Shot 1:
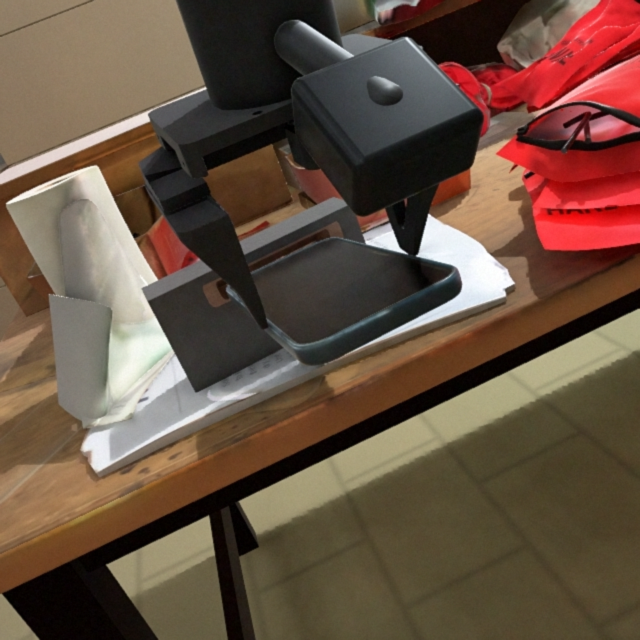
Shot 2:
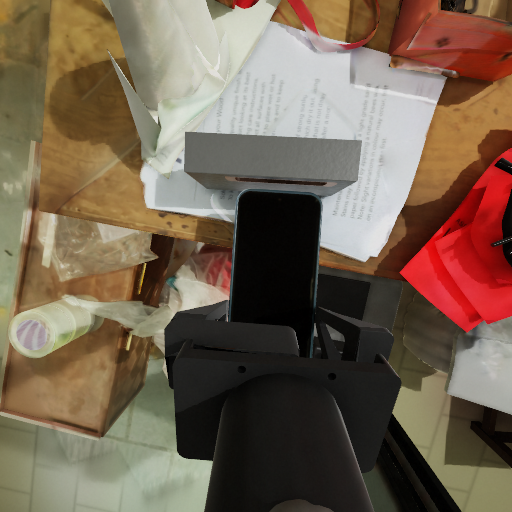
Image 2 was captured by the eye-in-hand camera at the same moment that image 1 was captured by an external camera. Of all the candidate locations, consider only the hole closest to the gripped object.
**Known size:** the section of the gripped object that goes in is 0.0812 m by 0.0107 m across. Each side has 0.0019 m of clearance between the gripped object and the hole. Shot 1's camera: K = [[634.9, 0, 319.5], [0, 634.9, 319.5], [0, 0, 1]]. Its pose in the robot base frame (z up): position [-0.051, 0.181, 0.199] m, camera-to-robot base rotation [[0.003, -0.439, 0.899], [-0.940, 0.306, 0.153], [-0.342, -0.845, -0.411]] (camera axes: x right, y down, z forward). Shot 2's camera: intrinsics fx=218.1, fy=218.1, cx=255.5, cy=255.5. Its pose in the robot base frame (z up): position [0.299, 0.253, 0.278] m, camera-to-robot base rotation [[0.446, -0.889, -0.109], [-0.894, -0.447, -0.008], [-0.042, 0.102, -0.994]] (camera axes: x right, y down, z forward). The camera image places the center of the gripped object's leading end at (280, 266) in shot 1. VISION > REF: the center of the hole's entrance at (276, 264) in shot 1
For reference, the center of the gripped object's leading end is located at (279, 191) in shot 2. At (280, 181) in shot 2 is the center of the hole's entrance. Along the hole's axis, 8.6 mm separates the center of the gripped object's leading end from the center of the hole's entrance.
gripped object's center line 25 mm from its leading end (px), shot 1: (291, 271)
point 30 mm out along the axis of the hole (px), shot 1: (290, 274)
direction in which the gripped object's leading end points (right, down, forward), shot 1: [-0.33, -0.20, 0.92]
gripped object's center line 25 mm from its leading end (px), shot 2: (277, 217)
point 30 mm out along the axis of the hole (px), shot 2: (277, 214)
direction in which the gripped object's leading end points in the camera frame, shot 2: [0.07, -1.00, -0.01]
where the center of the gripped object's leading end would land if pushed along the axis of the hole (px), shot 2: (280, 181)
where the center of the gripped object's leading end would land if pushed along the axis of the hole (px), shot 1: (276, 263)
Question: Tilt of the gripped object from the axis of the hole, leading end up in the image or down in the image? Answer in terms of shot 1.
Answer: down
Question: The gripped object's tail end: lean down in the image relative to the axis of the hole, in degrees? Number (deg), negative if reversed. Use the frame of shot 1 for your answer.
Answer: -5.1
